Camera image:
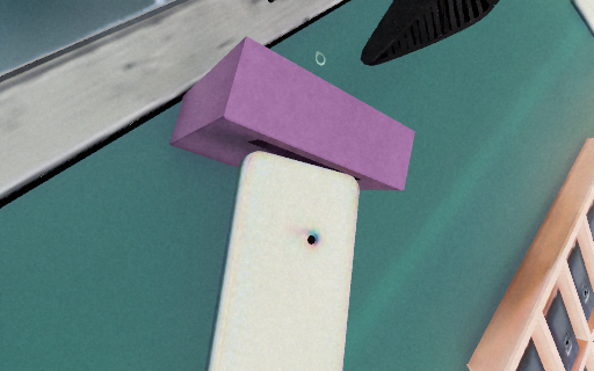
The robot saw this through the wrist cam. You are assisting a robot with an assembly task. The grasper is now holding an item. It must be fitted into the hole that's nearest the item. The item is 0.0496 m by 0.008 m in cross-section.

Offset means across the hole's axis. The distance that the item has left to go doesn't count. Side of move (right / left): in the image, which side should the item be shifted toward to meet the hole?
Right
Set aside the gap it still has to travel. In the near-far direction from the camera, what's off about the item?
It's too near the camera.
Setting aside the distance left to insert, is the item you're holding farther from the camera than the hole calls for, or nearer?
Nearer
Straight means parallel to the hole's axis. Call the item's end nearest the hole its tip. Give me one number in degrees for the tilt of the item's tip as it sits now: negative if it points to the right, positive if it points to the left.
+6°
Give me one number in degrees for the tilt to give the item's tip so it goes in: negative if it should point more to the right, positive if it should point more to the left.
-6°
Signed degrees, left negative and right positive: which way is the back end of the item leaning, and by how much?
+6°
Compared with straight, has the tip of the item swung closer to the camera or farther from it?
farther
